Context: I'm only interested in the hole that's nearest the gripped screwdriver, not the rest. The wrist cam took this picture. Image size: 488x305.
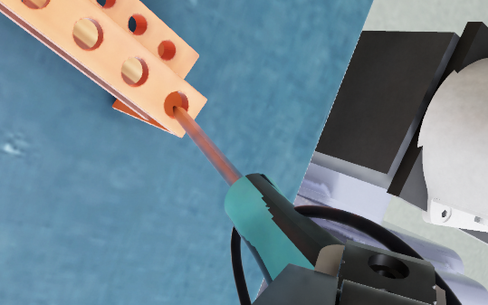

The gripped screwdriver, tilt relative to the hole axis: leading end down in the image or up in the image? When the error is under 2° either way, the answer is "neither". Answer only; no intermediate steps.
Up
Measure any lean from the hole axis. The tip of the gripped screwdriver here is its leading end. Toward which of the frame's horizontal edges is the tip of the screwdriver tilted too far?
Toward the top edge
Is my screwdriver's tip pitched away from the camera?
Yes.
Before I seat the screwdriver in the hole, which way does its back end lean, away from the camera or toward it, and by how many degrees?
Toward the camera, by 6.4 degrees.
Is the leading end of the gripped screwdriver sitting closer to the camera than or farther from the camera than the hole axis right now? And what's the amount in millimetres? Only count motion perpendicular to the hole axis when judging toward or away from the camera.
Closer, 1 mm
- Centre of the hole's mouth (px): (176, 105)
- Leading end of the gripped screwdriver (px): (174, 107)
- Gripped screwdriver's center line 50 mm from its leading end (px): (207, 147)
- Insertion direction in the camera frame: [-0.48, -0.28, 0.83]
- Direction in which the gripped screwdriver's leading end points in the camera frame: [-0.31, -0.45, 0.84]
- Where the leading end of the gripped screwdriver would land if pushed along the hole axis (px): (173, 107)
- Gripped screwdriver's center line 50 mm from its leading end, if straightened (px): (229, 125)
